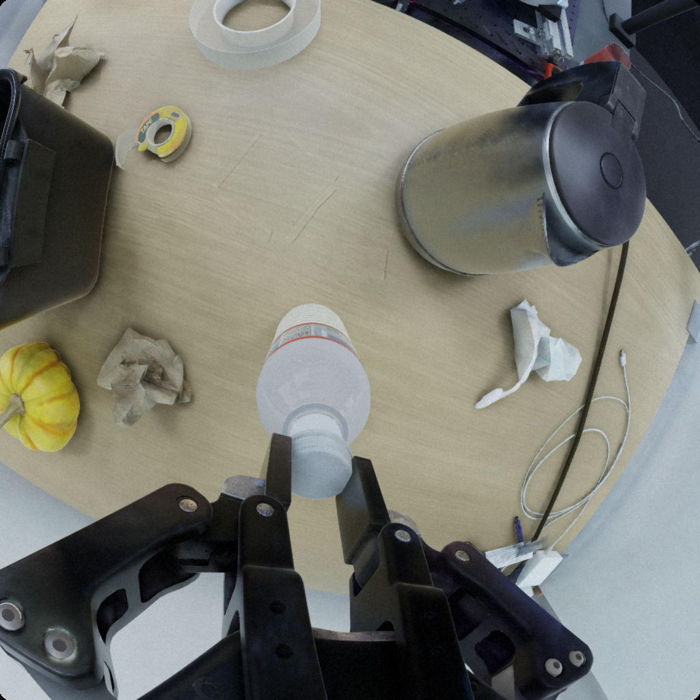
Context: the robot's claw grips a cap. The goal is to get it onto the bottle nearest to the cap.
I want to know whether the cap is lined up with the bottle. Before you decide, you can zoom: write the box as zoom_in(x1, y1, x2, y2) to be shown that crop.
zoom_in(260, 410, 370, 520)
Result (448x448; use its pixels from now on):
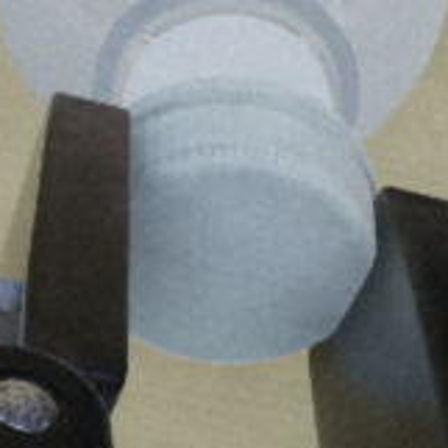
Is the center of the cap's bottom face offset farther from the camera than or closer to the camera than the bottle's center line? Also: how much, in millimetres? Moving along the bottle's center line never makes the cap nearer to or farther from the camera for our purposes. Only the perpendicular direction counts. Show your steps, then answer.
Leading end at (229, 190), bottle at (229, 150)
Gap along the axis ≈ 7.5 mm
Pushed straight on, it lands at (226, 149)
Its miss has a component of 1.3 px closer to the camera
Scale that way ≈ 8.18 px/mm
Offset = 1.3 / 8.18 = 0.2 mm
Final answer: 0.2 mm closer
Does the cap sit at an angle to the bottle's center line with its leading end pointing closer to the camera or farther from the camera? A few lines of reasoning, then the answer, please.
Leading end at (229, 190)
10 mm back along its center line: (228, 261)
If it were straight, that would be at (232, 252)
The difference has a component of 9.3 px farther from the camera
At about 8.6 px/mm, that's 9.3 / 8.6 = 1.1 mm
Its tail end leans asin(1.1 / 10) = 6° that way, so its leading end points closer to the camera
Final answer: Closer
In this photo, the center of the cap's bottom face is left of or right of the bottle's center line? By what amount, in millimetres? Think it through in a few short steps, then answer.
Leading end at (229, 190), bottle at (229, 150)
Gap along the axis ≈ 7.5 mm
Pushed straight on, it lands at (226, 149)
Its miss has a component of 2.5 px left
Scale that way ≈ 9.85 px/mm
Offset = 2.5 / 9.85 = 0.3 mm
Final answer: 0.3 mm left
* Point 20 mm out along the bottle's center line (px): (236, 270)
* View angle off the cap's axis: 41°
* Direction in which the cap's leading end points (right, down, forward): [-0.08, -0.39, 0.92]
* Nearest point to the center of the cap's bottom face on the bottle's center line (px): (231, 192)
